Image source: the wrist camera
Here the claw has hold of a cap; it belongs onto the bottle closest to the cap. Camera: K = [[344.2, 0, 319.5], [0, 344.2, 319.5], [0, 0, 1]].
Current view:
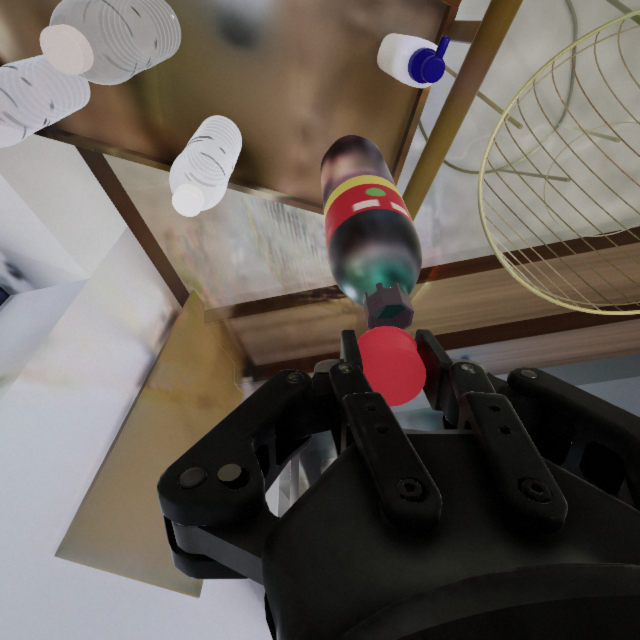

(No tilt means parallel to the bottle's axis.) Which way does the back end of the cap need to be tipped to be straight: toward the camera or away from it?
The back end needs to be tipped away from the camera.
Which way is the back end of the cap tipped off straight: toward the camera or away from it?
The back end is tipped toward the camera.
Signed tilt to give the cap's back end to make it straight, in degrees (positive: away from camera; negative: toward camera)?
+21°
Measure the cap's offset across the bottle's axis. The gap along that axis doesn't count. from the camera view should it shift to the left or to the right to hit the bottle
to the right
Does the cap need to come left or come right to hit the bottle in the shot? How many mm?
Right, 7.4 mm
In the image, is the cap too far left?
Yes
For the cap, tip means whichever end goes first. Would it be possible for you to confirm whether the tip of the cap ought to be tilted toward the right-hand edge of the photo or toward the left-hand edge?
It ought to be tilted toward the right-hand edge.
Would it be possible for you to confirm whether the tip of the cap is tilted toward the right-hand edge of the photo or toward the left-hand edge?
It is tilted toward the left-hand edge.
